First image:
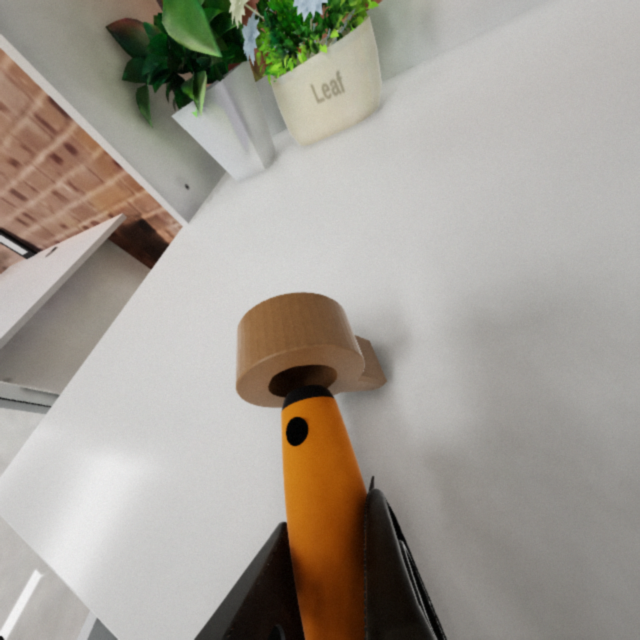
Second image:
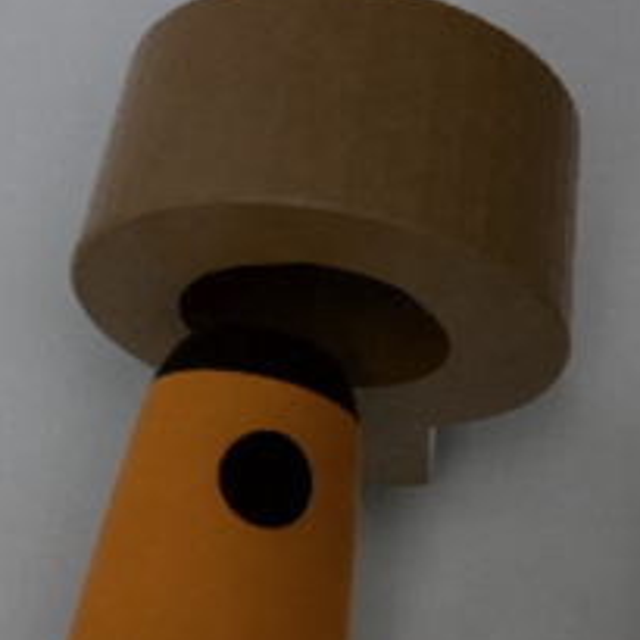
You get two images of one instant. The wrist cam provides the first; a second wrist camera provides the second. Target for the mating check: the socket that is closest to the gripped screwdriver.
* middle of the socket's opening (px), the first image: [303, 382]
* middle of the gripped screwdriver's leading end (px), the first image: [306, 393]
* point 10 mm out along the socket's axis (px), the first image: [308, 408]
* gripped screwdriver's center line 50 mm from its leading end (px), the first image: [338, 564]
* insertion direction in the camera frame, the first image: [-0.22, -0.75, 0.62]
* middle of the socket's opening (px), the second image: [312, 330]
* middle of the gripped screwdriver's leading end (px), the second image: [263, 358]
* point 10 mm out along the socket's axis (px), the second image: [296, 425]
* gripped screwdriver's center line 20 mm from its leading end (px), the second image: [226, 552]
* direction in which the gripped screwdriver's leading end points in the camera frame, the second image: [0.19, -0.81, 0.55]
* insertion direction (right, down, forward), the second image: [0.19, -0.81, 0.56]
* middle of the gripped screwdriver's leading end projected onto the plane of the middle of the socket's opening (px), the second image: [265, 345]
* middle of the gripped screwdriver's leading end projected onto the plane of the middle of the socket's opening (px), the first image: [305, 389]
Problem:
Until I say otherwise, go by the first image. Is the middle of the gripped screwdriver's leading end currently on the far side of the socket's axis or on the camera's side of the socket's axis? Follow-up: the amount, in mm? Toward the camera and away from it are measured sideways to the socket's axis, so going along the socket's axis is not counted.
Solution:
far side, 7.4 mm
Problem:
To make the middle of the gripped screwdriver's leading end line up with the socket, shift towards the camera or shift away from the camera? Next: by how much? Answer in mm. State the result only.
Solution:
towards, 7.4 mm
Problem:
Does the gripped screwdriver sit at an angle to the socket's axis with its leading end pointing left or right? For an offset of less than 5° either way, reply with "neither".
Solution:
neither
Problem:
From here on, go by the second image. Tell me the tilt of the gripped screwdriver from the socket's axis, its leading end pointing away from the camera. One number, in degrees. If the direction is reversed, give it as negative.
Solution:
0
